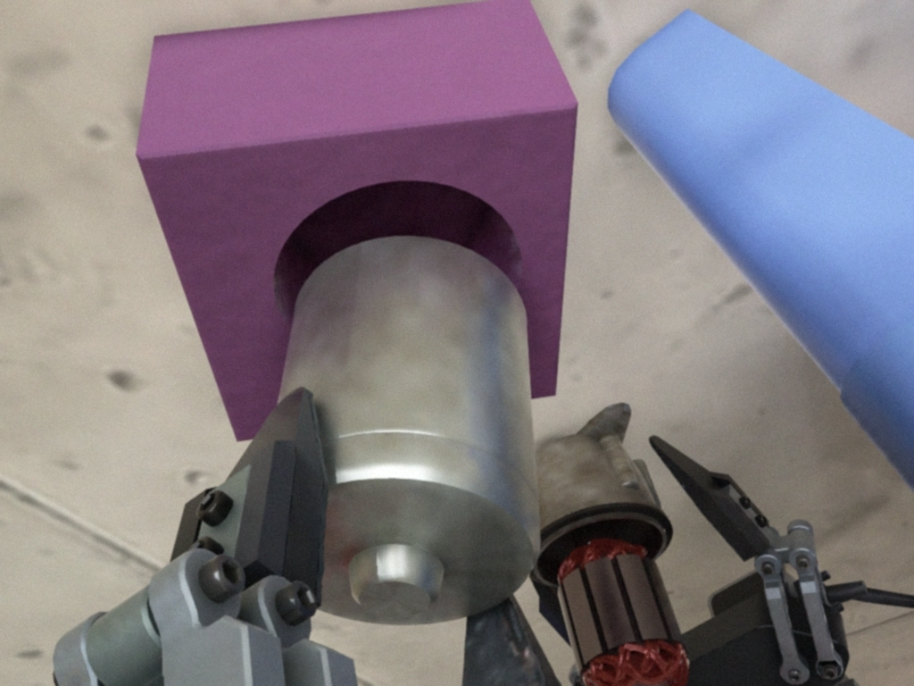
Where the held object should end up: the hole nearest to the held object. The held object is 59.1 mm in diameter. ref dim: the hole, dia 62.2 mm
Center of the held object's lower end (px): (410,326)
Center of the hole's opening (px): (400,283)
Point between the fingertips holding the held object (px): (396,484)
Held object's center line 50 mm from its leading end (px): (401,488)
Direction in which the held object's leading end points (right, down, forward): [0.00, -0.71, 0.71]
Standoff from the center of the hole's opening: 5.1 mm
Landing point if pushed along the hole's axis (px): (408,312)

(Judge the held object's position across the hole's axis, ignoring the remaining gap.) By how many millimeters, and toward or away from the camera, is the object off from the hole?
10.6 mm away from the camera.

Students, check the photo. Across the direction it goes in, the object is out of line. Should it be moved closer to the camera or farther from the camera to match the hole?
Closer

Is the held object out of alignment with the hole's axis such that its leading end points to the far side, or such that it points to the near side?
Far side

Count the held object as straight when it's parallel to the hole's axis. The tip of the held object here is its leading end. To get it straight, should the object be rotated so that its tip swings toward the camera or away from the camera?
Toward the camera

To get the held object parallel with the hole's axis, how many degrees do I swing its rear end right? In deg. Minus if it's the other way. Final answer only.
9.2

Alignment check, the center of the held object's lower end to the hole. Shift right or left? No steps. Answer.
Left

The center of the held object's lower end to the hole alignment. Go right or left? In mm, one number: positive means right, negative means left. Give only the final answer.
-0.8
